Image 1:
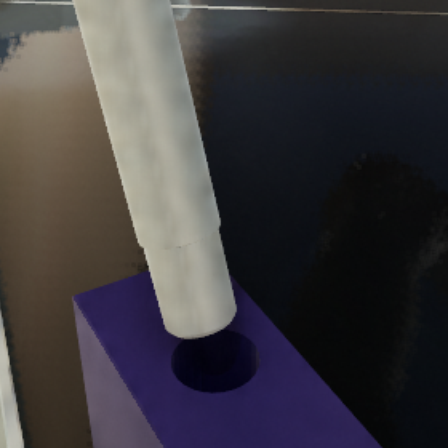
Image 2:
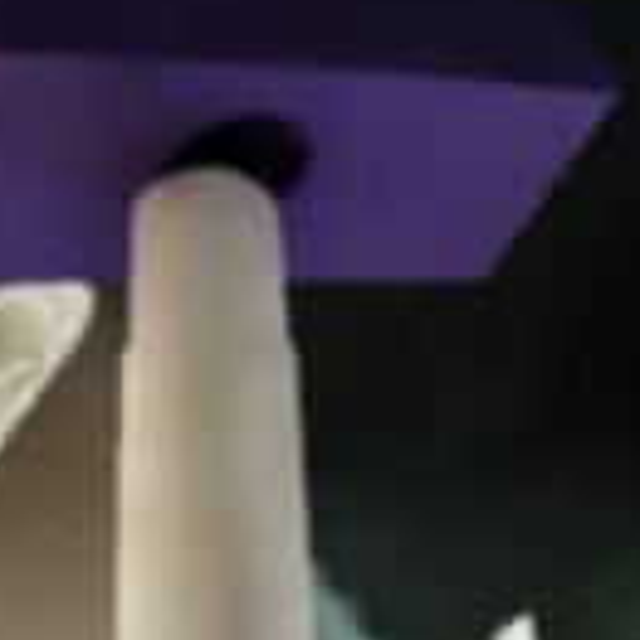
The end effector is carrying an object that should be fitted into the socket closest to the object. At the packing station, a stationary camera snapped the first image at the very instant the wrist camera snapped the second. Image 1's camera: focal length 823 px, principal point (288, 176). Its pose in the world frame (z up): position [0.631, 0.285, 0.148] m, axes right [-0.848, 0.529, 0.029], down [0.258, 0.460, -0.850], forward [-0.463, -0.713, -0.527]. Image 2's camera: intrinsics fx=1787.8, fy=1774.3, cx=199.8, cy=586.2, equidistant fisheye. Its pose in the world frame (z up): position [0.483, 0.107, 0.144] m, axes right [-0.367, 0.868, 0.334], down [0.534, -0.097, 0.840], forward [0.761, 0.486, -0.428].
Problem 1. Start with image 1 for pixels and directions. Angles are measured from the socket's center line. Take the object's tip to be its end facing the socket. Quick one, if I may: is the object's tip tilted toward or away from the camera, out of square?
Toward

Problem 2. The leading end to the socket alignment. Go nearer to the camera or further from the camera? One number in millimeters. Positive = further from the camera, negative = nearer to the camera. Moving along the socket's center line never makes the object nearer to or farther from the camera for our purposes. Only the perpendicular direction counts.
-4.4

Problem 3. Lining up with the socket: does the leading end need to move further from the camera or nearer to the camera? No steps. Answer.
nearer

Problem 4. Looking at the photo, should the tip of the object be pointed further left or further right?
It should be pointed further left.

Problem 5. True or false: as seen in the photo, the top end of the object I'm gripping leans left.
True
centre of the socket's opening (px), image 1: (215, 359)
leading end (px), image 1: (202, 322)
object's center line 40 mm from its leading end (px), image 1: (147, 102)
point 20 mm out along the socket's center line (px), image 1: (213, 268)
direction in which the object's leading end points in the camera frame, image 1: [0.19, 0.94, 0.30]
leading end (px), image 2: (205, 212)
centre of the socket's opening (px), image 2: (233, 173)
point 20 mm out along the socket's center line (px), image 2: (314, 341)
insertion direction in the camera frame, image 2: [-0.33, -0.84, 0.43]
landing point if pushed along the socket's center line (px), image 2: (186, 172)
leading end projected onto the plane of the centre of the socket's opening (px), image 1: (202, 342)

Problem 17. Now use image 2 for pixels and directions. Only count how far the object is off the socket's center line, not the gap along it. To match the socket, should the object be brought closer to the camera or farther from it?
Farther
